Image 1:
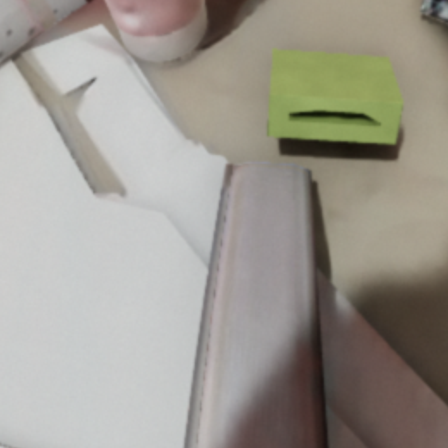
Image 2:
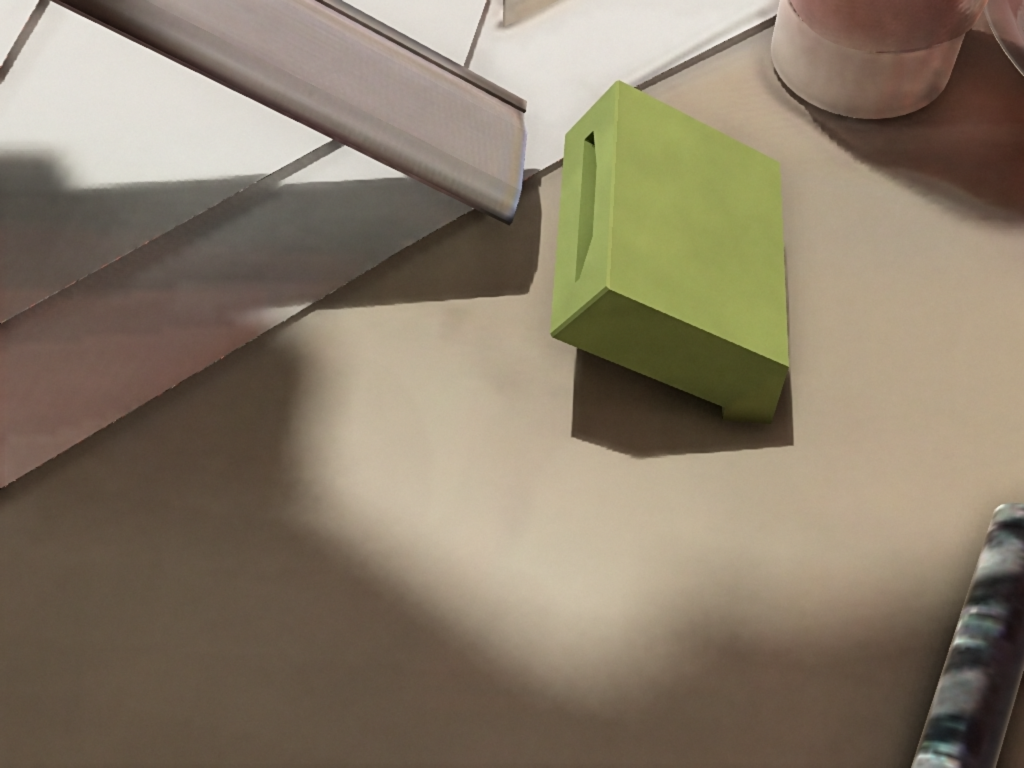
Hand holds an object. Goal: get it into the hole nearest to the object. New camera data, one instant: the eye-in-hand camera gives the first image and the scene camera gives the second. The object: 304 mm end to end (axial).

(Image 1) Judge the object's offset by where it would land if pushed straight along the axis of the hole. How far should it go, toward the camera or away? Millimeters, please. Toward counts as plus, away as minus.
+17.7 mm

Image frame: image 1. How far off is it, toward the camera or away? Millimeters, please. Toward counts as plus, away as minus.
-17.7 mm

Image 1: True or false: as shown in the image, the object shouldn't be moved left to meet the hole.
True

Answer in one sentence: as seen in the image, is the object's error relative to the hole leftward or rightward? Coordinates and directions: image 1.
Its error is leftward.

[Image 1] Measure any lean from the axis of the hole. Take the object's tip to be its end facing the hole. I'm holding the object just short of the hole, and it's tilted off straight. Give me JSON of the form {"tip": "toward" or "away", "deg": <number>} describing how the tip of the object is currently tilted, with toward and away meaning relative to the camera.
{"tip": "away", "deg": 3}
